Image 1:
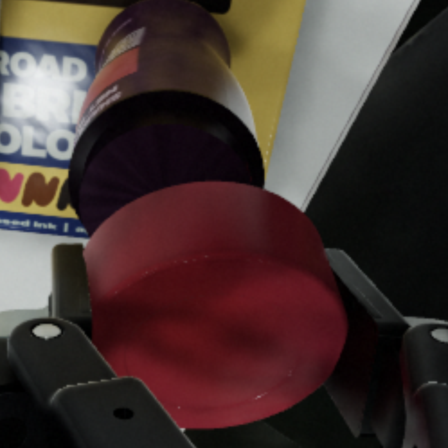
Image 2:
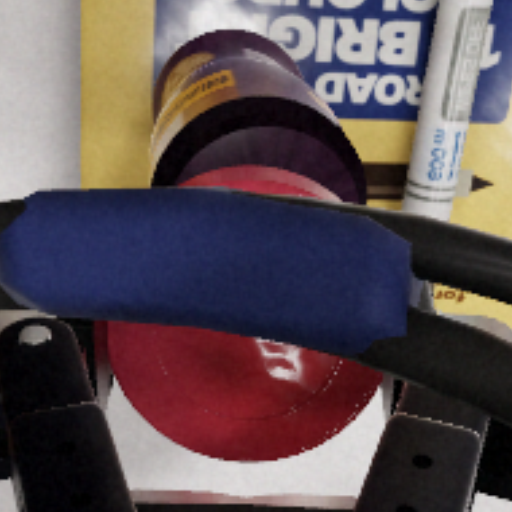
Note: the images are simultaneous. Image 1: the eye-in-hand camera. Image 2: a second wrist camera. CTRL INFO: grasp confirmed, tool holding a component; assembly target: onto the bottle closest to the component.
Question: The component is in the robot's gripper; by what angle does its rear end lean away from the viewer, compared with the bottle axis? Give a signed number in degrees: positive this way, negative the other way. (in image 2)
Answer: -11.3

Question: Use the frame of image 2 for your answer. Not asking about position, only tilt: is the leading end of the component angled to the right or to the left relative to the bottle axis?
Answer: Right

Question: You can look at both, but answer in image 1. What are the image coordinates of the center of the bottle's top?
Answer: (165, 204)

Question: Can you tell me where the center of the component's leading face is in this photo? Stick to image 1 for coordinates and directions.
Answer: (198, 277)

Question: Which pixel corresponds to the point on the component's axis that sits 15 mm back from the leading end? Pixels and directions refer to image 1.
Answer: (208, 332)

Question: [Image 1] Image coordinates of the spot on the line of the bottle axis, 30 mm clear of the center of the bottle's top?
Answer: (166, 272)

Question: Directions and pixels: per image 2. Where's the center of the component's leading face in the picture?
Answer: (249, 299)

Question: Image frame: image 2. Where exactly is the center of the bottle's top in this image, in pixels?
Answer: (263, 222)

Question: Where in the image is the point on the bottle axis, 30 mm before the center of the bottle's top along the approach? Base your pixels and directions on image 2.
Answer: (279, 275)

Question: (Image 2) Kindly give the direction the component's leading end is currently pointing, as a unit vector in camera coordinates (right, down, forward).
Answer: [0.02, -0.23, 0.97]

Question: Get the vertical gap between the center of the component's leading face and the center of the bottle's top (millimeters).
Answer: 34.9

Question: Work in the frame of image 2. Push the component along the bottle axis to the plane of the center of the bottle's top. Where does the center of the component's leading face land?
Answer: (235, 233)

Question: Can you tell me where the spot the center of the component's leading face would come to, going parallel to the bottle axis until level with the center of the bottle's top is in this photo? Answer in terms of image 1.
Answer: (191, 196)

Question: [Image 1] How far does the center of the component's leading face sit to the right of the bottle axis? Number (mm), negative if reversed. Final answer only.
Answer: 6.5
